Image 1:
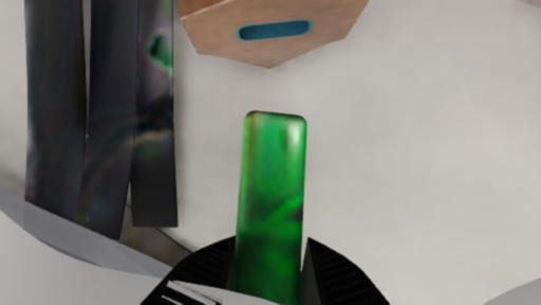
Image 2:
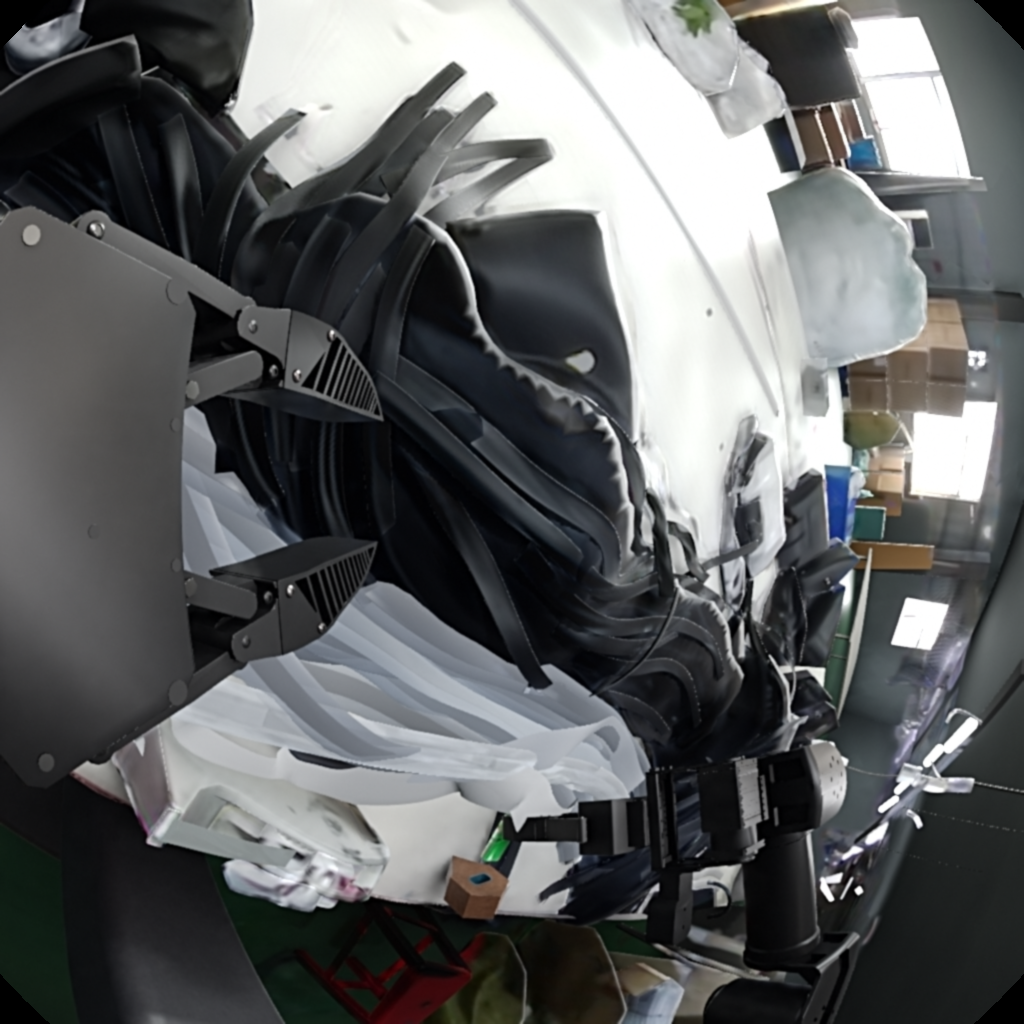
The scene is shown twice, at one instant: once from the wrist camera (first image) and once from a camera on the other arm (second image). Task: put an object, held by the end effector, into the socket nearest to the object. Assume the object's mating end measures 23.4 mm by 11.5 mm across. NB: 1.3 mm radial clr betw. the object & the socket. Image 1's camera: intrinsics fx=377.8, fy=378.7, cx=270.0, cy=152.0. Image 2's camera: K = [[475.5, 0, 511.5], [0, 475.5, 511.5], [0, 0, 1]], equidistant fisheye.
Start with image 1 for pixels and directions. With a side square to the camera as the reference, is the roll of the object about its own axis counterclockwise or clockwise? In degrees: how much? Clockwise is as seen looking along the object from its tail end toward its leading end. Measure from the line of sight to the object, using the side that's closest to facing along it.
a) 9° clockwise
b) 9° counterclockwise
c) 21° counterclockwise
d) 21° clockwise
a
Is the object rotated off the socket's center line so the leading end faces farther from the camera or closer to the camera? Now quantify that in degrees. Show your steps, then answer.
If it were straight, the object would be seen about 82° from end-on
It's seen about 76° from end-on
Its tail end leans 82 - 76 = 6° closer to the camera, so its leading end points farther from the camera
Answer: 6° farther
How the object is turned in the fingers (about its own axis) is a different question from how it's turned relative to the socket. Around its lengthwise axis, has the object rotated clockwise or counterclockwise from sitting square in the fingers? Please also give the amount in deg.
7° clockwise
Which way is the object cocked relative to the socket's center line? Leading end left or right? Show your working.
Leading end at (275, 113)
50 mm back along its center line: (265, 254)
If it were straight, that would be at (292, 251)
The difference has a component of 26.3 px left
At about 2.84 px/mm, that's 26.3 / 2.84 = 9.3 mm
Its tail end leans asin(9.3 / 50) = 11° that way, so its leading end points right
Answer: Right
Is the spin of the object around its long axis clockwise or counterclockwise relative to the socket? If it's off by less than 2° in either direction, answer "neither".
Clockwise
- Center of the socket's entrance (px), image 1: (274, 30)
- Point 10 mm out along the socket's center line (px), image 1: (277, 57)
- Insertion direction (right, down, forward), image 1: [-0.12, -0.99, 0.05]
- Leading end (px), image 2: (488, 859)
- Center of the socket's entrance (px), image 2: (480, 878)
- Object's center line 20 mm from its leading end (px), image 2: (496, 847)
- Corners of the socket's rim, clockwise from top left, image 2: (468, 878), (484, 872), (492, 879), (476, 885)
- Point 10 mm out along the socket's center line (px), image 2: (482, 873)
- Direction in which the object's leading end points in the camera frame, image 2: [-0.44, 0.88, -0.17]
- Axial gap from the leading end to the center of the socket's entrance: 30.7 mm
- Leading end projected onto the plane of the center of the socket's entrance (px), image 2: (482, 878)
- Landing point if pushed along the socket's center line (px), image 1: (265, 31)
